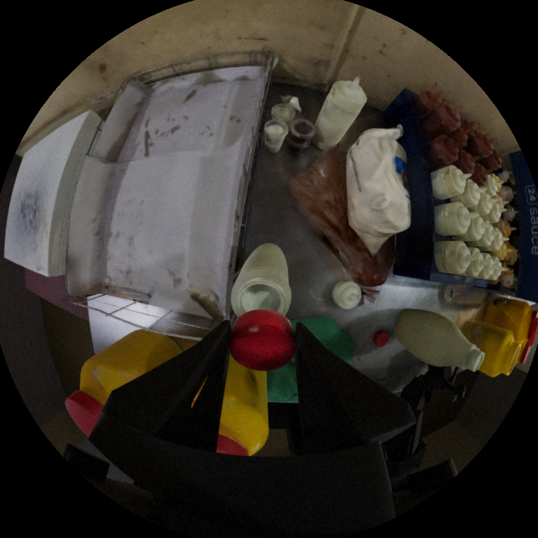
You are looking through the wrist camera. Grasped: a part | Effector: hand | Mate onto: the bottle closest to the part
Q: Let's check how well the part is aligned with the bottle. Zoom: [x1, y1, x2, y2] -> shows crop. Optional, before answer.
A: [220, 250, 380, 410]
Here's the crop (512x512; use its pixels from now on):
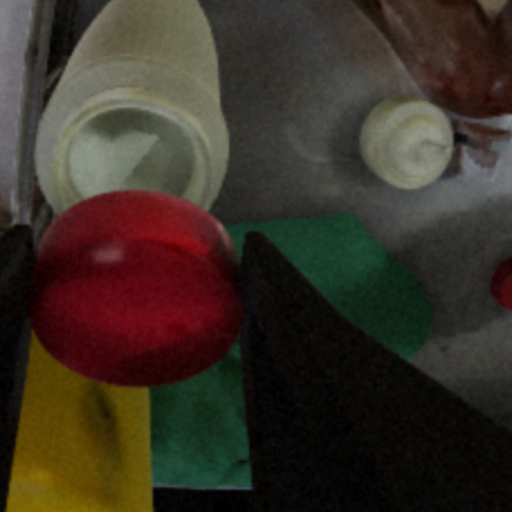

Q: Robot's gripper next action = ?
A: Swing the part's back end 2 degrees right and 17 degrees to the near side, pivoting on its leading end. Move the part 1.2 mm left and 15.9 mm to the near side. Then guide it straight on.

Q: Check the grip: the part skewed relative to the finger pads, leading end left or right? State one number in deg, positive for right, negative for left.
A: 0

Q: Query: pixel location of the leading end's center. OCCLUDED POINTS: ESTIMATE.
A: (137, 273)

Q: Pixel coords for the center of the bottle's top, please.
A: (131, 180)

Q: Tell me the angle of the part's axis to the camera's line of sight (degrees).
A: 40 degrees

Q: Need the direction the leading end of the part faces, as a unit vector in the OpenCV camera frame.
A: [0.00, -0.35, 0.94]

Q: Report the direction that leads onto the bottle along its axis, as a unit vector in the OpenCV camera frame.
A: [-0.04, -0.07, 1.00]

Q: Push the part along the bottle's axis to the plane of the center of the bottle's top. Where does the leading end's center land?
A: (137, 255)

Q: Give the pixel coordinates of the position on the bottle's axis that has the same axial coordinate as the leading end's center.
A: (130, 193)

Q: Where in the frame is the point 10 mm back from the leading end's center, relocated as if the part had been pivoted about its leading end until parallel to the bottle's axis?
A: (137, 295)
